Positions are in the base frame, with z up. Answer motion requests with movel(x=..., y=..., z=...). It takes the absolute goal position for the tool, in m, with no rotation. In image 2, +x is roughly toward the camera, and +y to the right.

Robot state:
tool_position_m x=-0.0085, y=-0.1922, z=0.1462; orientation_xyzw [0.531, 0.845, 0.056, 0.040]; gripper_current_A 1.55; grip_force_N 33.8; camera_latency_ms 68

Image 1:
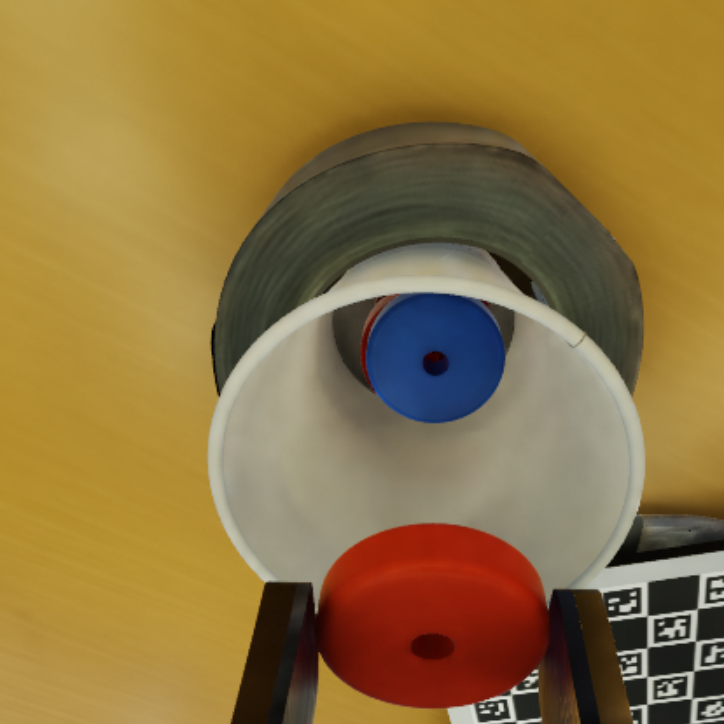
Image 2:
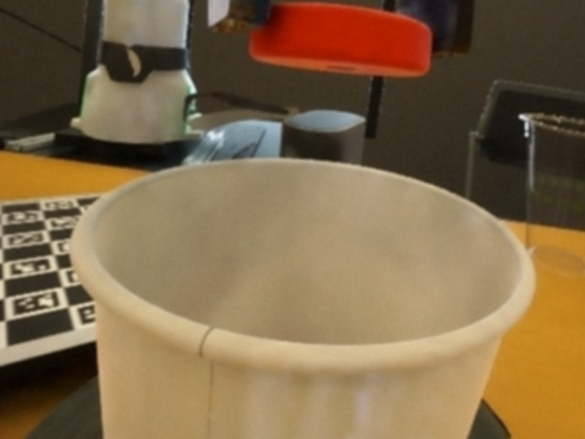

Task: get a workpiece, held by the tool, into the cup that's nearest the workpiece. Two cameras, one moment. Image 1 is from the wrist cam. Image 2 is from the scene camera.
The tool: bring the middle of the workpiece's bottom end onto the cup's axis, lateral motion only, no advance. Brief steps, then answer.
Now at x=-0.0085, y=-0.1922, z=0.1462
Move by x=0.0003, y=0.0006, z=0.0000
x: -0.0085 + 0.0003 = -0.0082
y: -0.1922 + 0.0006 = -0.1916
z: 0.1462 + 0.0000 = 0.1462
=> movel(x=-0.0082, y=-0.1916, z=0.1462)
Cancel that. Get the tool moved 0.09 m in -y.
movel(x=-0.0085, y=-0.2822, z=0.1462)
